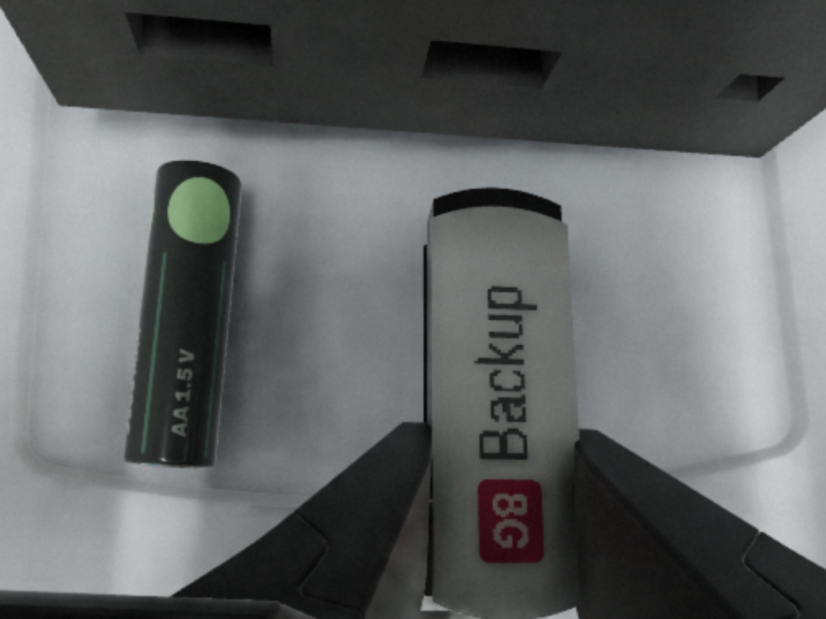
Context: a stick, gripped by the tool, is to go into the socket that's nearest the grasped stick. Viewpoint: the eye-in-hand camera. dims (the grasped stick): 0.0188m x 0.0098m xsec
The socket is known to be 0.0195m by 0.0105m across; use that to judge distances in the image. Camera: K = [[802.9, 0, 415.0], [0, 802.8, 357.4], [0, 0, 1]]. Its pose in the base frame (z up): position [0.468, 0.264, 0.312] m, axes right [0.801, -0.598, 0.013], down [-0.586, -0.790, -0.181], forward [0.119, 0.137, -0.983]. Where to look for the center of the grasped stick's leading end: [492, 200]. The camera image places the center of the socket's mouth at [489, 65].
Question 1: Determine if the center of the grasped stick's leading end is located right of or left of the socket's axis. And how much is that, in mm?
0.2 mm right
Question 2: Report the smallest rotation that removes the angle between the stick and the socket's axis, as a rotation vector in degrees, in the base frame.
[4, -3, 0]
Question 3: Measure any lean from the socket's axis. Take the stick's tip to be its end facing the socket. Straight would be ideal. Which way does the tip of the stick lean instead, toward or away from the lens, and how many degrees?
Away from the lens, 5°
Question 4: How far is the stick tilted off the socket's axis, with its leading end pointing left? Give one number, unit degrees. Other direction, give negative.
1
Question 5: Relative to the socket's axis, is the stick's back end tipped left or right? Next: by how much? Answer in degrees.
1° right
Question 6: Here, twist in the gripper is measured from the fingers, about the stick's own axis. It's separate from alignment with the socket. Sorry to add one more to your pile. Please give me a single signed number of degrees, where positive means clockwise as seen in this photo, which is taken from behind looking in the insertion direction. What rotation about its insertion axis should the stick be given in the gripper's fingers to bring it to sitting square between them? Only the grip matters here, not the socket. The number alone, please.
-6
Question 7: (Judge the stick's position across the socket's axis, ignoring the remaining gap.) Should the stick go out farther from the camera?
Yes
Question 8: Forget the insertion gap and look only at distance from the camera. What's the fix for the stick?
Move it away from the camera.
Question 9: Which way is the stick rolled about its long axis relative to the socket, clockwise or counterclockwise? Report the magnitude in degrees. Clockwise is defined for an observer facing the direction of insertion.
2° counterclockwise
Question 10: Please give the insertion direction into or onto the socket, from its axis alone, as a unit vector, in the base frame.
[0.60, 0.80, 0.00]
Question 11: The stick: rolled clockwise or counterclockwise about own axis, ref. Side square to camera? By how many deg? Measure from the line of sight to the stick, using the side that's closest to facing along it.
12° clockwise
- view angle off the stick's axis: 63°
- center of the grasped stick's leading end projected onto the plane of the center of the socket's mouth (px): [491, 59]
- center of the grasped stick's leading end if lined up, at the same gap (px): [490, 204]
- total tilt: 6°
